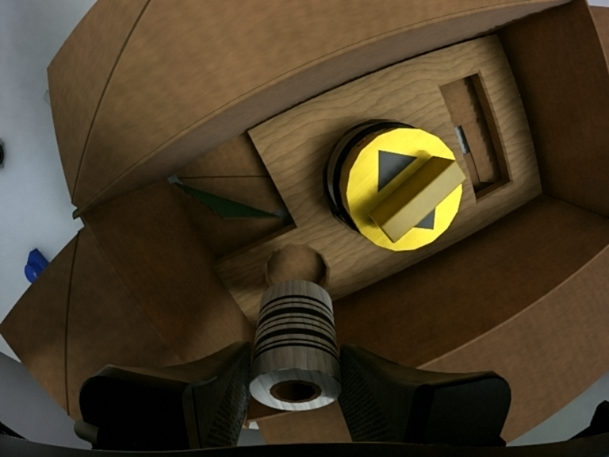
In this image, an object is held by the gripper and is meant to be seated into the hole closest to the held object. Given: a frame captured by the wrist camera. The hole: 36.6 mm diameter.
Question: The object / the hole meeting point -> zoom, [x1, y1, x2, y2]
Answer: [180, 187, 450, 457]
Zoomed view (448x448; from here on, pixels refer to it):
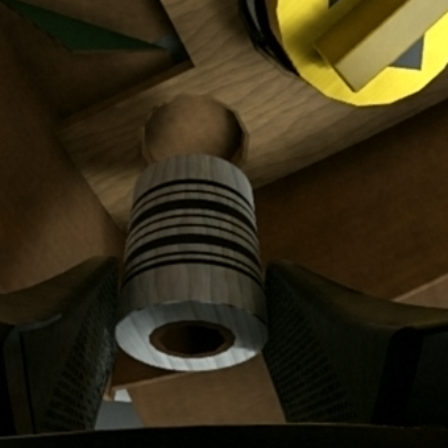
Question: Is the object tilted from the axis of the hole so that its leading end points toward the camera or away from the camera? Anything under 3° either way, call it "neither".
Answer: Toward
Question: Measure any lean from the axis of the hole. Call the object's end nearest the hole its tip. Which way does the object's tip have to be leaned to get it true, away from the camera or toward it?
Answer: Away
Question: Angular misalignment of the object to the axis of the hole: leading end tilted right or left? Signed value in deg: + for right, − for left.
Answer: 0
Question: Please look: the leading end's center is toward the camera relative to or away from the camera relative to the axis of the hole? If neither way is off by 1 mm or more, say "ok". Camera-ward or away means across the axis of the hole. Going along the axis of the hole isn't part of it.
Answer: Toward
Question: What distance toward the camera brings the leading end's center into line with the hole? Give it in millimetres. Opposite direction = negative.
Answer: -2.2
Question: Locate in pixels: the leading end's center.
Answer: (192, 198)
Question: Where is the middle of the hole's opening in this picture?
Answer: (193, 146)
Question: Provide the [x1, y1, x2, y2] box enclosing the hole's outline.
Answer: [139, 95, 246, 191]
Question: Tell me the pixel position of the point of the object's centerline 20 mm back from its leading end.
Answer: (192, 252)
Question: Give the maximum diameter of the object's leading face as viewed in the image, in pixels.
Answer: 119 px
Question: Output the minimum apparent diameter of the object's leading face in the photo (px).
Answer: 83 px
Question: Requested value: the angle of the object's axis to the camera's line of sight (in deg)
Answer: 45°
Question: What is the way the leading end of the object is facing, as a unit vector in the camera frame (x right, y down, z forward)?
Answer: [-0.02, -0.50, 0.87]
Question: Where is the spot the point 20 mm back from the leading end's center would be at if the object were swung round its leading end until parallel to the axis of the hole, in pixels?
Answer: (192, 241)
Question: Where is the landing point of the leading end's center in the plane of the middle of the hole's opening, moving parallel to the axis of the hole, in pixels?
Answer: (193, 140)
